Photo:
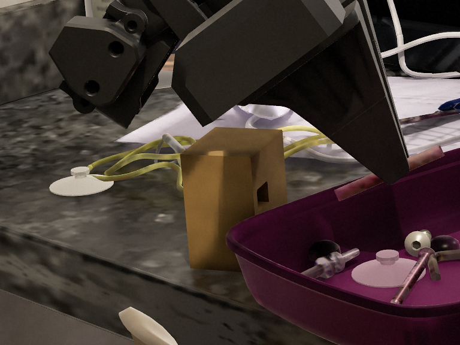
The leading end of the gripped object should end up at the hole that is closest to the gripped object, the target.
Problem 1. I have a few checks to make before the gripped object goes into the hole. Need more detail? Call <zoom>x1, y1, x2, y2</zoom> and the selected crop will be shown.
<zoom>220, 80, 390, 250</zoom>
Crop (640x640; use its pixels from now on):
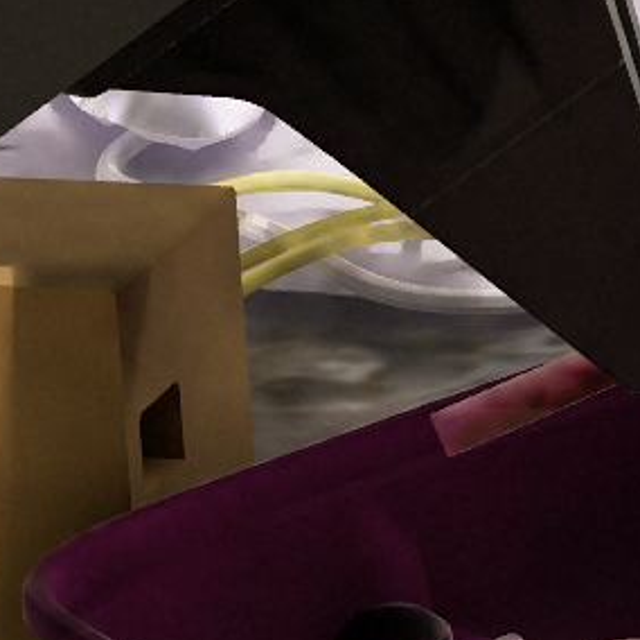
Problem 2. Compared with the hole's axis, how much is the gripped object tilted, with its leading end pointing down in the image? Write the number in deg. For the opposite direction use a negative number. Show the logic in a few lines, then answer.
Leading end at (444, 434)
10 mm back along its center line: (528, 398)
If it were straight, that would be at (532, 439)
The difference has a component of 41.0 px up in the image
At about 9.26 px/mm, that's 41.0 / 9.26 = 4.4 mm
Its rear end leans asin(4.4 / 10) = 26° that way, so its leading end points down in the image
Answer: 26
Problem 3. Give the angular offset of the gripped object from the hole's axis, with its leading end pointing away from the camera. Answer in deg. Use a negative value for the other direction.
-8
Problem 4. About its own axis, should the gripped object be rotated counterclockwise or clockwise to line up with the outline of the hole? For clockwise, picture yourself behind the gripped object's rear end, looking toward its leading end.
counterclockwise
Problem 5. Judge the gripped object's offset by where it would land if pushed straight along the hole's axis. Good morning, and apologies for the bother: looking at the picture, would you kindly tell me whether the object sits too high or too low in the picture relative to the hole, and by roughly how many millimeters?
Too high, by 2.1 mm
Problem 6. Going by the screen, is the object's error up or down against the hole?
The error is up on the screen.
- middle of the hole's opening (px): (161, 437)
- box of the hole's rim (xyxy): [138, 378, 184, 497]
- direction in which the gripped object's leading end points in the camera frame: [-0.89, 0.40, 0.22]
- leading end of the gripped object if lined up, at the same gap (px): (443, 453)
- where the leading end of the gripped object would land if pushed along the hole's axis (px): (162, 418)
